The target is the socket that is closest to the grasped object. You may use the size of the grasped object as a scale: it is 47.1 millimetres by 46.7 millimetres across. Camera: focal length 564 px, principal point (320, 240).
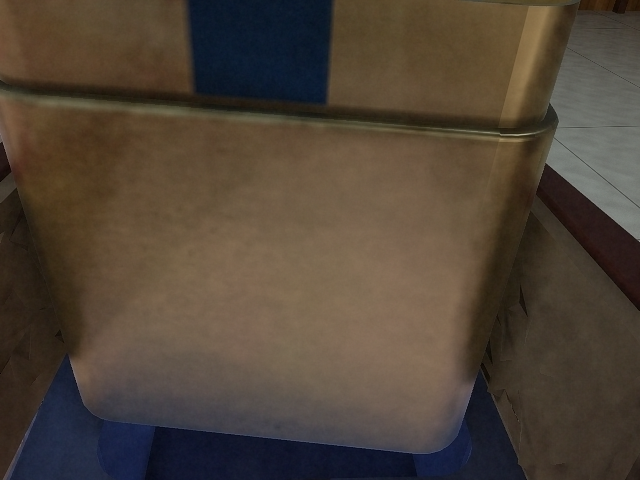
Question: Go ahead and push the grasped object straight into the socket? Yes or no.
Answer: No. Turn the grasped object 8° anticlockwise, as seen from its top. Then push it straight in.
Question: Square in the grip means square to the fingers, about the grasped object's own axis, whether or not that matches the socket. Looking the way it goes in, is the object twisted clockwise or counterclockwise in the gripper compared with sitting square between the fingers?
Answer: It's twisted clockwise in the gripper.
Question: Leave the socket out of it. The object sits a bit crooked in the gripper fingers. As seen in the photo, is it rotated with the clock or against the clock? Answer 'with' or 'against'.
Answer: with
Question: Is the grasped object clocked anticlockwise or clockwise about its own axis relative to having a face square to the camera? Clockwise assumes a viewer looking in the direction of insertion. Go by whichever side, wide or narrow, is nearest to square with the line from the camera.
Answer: clockwise
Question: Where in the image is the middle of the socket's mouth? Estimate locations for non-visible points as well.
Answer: (287, 338)
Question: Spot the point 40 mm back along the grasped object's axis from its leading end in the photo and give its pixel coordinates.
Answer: (295, 32)
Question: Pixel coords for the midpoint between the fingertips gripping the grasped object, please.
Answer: (276, 226)
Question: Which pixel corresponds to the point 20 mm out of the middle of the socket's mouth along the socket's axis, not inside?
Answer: (291, 233)
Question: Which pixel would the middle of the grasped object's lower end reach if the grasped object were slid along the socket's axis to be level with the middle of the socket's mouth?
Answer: (287, 338)
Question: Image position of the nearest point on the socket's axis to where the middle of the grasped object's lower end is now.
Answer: (288, 304)
